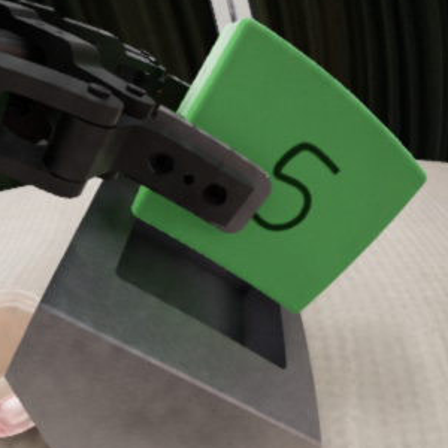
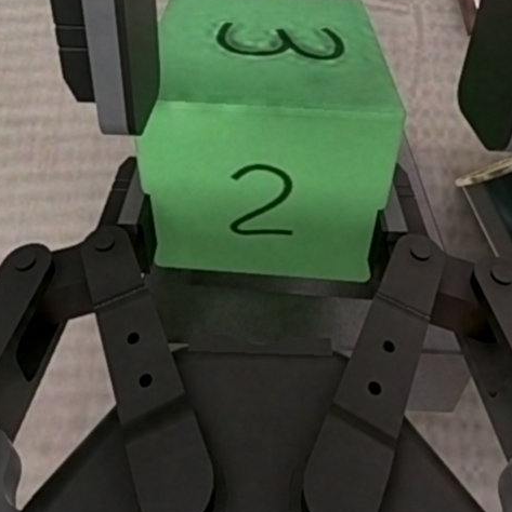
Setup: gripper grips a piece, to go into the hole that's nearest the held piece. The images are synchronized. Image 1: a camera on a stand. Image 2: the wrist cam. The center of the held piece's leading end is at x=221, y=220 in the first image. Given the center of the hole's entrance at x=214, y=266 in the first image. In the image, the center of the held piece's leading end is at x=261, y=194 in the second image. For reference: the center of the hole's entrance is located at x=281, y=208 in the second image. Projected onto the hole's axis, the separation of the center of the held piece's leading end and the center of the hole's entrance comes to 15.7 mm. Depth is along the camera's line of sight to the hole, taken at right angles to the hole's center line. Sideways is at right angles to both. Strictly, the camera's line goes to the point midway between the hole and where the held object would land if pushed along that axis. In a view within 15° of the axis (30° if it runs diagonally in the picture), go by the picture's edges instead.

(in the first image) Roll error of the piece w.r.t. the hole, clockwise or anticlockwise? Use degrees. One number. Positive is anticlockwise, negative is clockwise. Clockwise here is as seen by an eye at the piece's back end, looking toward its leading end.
1

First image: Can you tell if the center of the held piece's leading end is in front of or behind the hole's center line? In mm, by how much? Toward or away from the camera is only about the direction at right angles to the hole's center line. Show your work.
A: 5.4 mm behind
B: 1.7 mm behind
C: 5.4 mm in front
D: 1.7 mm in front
The first image: leading end at x=221, y=220, hole at x=214, y=266
The second image: leading end at x=261, y=194, hole at x=281, y=208
Let g be the gap along the axis, d the offset away from the first image's camera, and s the offset to the right in the first image
s ≈ -9.3 mm
In the first image it looks 16.2 mm out along the axis: 0.89 g + 0.46 d + 0.02 s = 16.2
In the second image it looks -8.0 mm across the axis (right is positive): -0.95 d + 0.31 s = -8.0
Solving: g = 15.6 mm, d = 5.4 mm
Final answer: A

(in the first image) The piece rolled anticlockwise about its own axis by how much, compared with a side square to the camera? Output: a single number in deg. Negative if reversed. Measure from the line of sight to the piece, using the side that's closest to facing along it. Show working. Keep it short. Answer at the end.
Across its leading end, its midline runs from x=141, y=173 to x=288, y=265
Square to the camera, that would run from x=149, y=164 to x=289, y=281
So it's rolled about 20° anticlockwise
Final answer: 20
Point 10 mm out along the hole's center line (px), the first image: x=228, y=249
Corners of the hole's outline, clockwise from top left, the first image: x=142, y=183, x=271, y=261, x=293, y=375, x=115, y=276
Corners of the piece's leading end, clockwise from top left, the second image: x=184, y=130, x=341, y=134, x=370, y=283, x=150, y=277
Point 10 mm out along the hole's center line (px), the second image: x=282, y=191
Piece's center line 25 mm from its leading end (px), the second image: x=262, y=144
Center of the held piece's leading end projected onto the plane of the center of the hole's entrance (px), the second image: x=260, y=221
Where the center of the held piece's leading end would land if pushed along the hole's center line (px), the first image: x=201, y=247

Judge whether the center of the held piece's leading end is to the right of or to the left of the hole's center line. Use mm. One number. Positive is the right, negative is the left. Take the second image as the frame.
-8.2

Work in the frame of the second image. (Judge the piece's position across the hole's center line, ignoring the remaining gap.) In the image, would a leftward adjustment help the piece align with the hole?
No
